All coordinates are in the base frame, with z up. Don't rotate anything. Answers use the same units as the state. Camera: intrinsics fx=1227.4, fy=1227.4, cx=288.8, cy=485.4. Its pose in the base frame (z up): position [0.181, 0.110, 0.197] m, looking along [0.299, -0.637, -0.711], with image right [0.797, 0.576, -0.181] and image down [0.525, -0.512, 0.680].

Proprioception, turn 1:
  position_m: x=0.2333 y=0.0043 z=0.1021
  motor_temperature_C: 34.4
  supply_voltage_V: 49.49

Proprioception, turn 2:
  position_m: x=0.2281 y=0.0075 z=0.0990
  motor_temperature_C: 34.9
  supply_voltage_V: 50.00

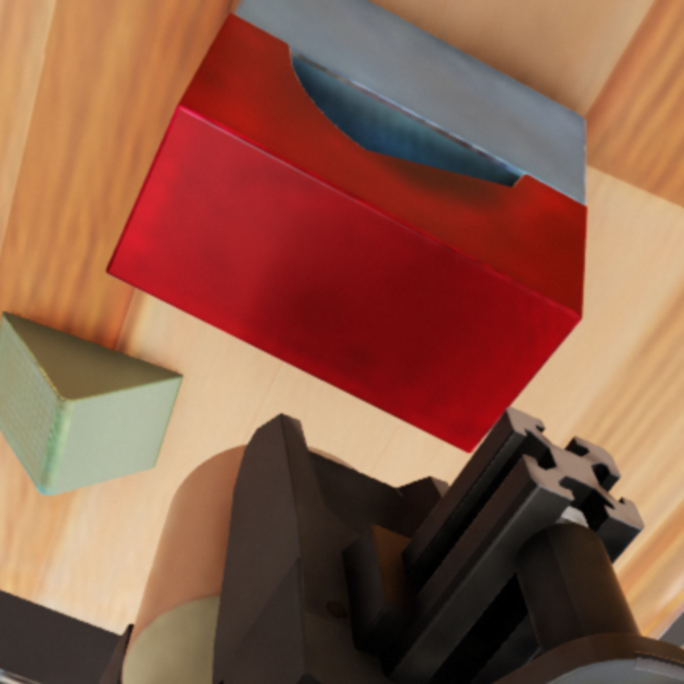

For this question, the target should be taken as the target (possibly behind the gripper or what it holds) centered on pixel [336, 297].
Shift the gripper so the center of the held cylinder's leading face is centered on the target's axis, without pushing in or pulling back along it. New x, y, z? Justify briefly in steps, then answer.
Now at x=0.2281 y=0.0075 z=0.0990
Move by x=-0.0076 y=0.0141 z=0.0000
x: 0.2281 - 0.0076 = 0.2205
y: 0.0075 + 0.0141 = 0.0216
z: 0.0990 + 0.0000 = 0.0990
Final answer: x=0.2205 y=0.0216 z=0.0990

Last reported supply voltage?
50.00 V

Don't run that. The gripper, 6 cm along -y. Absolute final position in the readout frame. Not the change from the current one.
x=0.2281 y=-0.0525 z=0.0990
